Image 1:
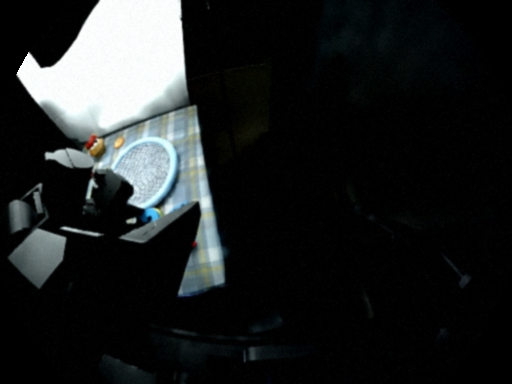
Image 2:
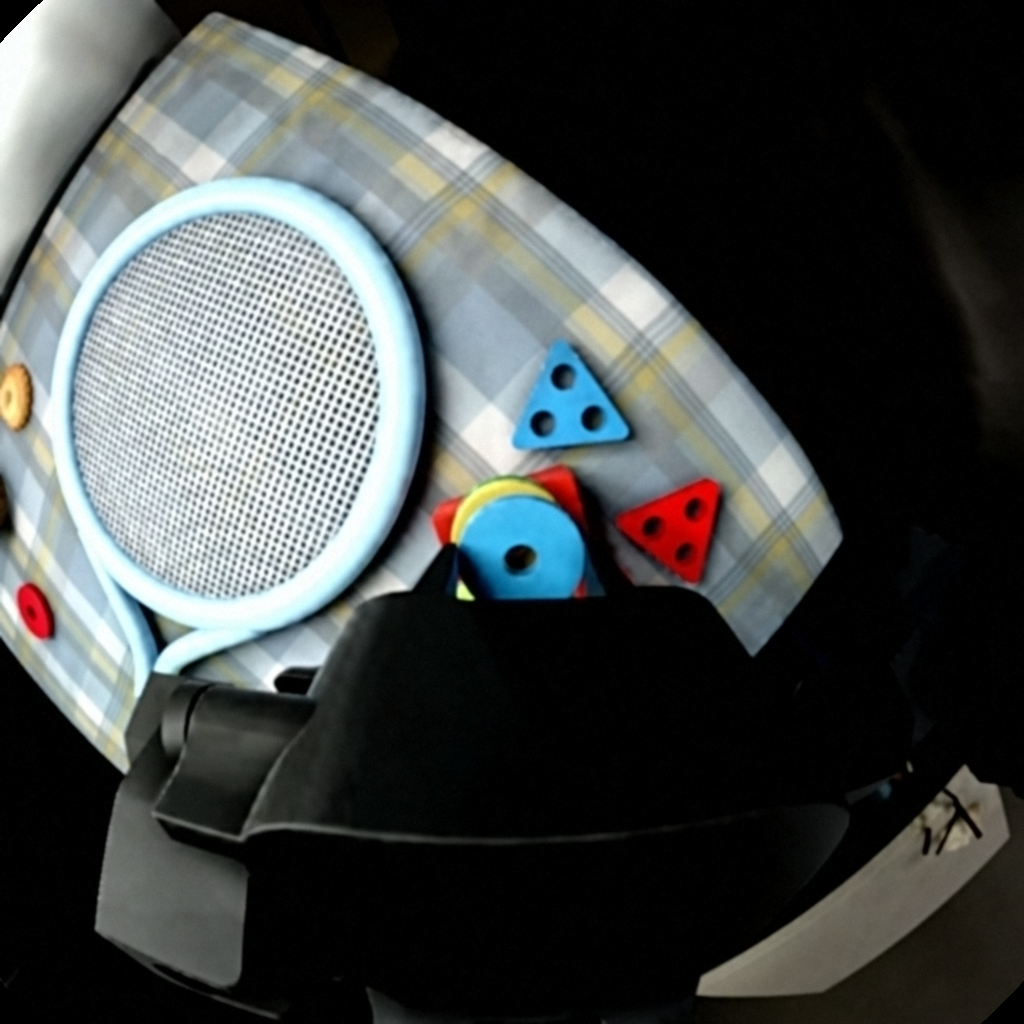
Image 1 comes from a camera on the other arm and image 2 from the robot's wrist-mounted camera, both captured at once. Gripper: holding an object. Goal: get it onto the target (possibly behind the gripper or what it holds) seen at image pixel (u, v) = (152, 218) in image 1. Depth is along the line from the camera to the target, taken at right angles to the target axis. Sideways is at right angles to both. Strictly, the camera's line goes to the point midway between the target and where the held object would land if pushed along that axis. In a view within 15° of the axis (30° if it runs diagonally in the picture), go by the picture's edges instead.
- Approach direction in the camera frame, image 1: [0.00, 0.39, 0.92]
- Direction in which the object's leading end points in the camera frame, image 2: [-0.01, -0.26, 0.97]
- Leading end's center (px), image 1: (151, 219)
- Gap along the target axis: 6 mm

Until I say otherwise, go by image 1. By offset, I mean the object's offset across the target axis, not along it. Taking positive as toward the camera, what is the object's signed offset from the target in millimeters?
+2 mm

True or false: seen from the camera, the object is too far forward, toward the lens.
True
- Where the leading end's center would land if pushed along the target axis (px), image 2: (520, 548)
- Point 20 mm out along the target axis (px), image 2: (512, 560)
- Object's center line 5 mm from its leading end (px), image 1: (150, 218)

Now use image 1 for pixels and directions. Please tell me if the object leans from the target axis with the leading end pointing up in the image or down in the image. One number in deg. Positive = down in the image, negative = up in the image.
-1.3
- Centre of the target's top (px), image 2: (511, 542)
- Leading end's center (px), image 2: (520, 553)
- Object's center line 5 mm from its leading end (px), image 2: (521, 558)
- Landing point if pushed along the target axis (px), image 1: (152, 220)
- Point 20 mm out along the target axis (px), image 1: (147, 215)
